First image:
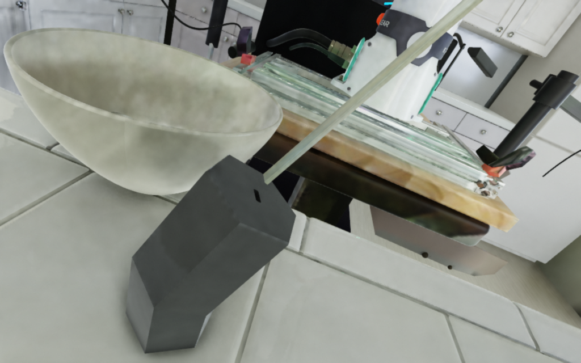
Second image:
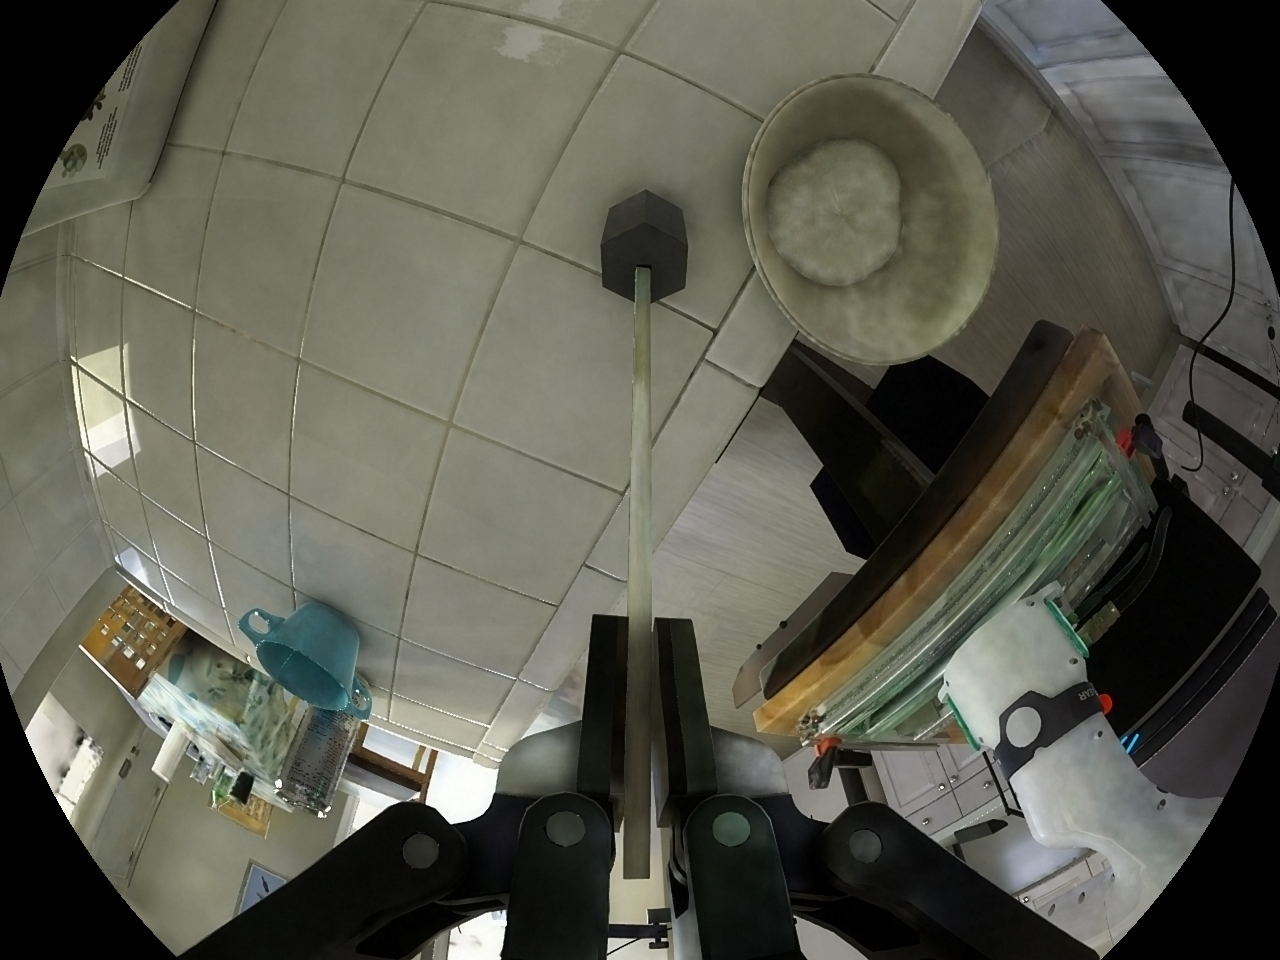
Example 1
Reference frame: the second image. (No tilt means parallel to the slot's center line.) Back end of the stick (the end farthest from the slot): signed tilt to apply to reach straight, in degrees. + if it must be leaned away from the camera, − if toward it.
-6°
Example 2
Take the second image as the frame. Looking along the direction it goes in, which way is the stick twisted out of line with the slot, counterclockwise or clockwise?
It's twisted 8° clockwise out of line.
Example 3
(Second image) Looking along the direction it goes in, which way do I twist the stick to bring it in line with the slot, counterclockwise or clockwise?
Twist it 8° counterclockwise.
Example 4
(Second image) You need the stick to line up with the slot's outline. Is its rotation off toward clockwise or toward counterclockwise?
It's off toward clockwise.
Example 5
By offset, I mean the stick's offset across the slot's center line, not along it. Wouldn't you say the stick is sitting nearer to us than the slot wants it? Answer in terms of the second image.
Yes
